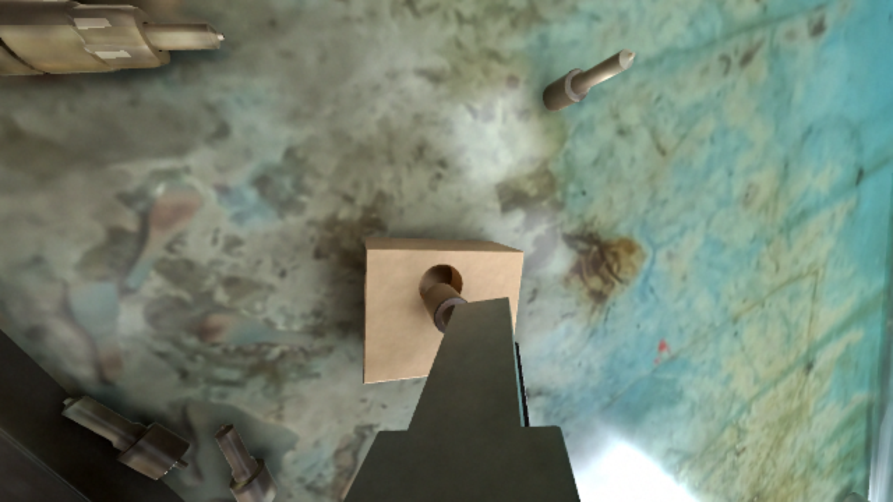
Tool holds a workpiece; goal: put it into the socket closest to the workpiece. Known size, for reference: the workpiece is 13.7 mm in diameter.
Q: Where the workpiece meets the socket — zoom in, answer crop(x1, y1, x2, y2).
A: crop(380, 210, 520, 350)
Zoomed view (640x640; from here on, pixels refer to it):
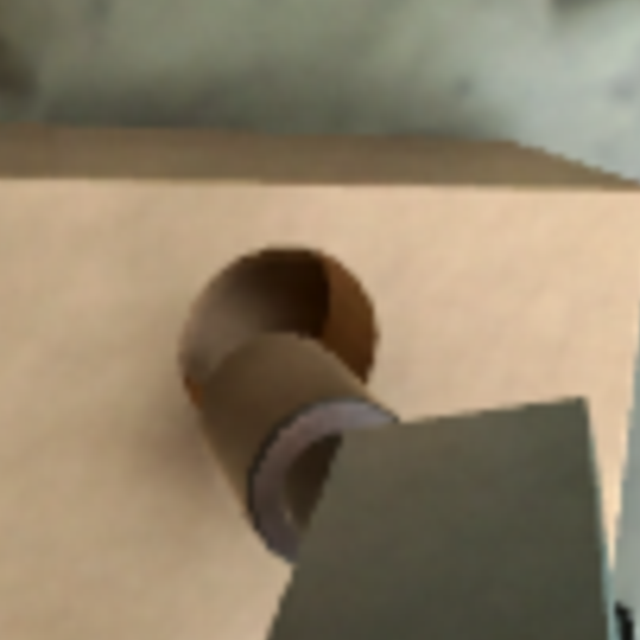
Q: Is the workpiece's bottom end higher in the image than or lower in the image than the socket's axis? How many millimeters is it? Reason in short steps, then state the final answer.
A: Leading end at (274, 408), socket at (281, 347)
Gap along the axis ≈ 0.3 mm
Pushed straight in, it lands at (273, 406)
Its miss has a component of 58.5 px down in the image
Scale that way ≈ 10.87 px/mm
Offset = 58.5 / 10.87 = 5.4 mm
Answer: Lower, 5.4 mm
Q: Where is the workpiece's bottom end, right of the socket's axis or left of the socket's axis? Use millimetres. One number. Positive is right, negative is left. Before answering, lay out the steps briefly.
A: Leading end at (274, 408), socket at (281, 347)
Gap along the axis ≈ 0.3 mm
Pushed straight in, it lands at (273, 406)
Its miss has a component of 8.0 px left
Scale that way ≈ 10.95 px/mm
Offset = 8.0 / 10.95 = 0.7 mm
Answer: -0.7
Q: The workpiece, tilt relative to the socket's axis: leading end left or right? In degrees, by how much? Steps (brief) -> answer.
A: Leading end at (274, 408)
10 mm back along its center line: (307, 450)
If it were straight, that would be at (306, 451)
The difference has a component of 1.6 px right
At about 11.91 px/mm, that's 1.6 / 11.91 = 0.1 mm
Its rear end leans asin(0.1 / 10) = 1° that way, so its leading end points left
Answer: Left, 1°
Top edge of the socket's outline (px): (280, 245)
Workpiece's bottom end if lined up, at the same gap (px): (281, 348)
